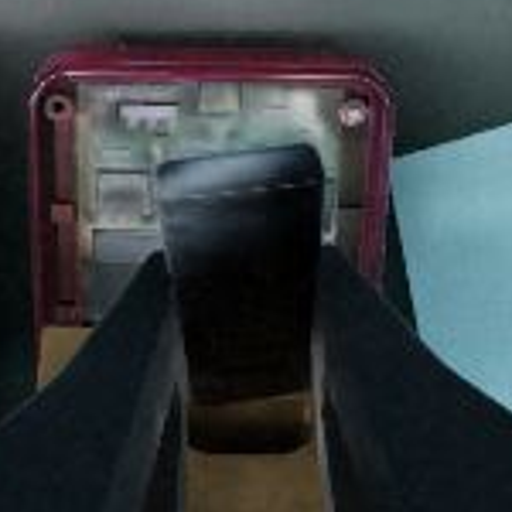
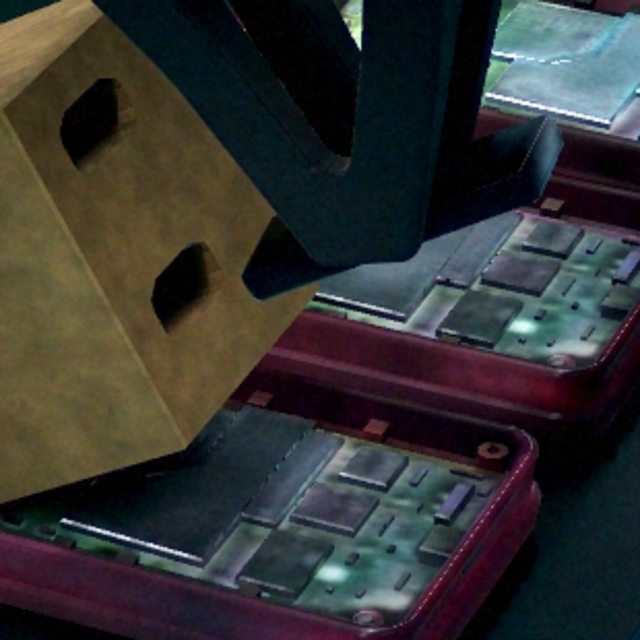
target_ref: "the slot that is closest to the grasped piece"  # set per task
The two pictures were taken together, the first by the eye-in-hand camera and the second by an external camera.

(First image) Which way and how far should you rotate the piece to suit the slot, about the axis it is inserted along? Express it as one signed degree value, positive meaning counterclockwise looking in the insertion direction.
-7.3°
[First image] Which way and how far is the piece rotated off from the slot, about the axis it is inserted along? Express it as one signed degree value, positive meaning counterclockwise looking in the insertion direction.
+7.3°
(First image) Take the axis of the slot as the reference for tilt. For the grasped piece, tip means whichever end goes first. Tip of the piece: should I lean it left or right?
Left.
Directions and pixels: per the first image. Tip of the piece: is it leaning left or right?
Right.
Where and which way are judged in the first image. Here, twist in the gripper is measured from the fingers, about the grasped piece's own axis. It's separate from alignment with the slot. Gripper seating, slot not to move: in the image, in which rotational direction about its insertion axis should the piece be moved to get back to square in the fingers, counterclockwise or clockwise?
Clockwise
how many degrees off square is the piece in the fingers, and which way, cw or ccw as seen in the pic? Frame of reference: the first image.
6.9° ccw
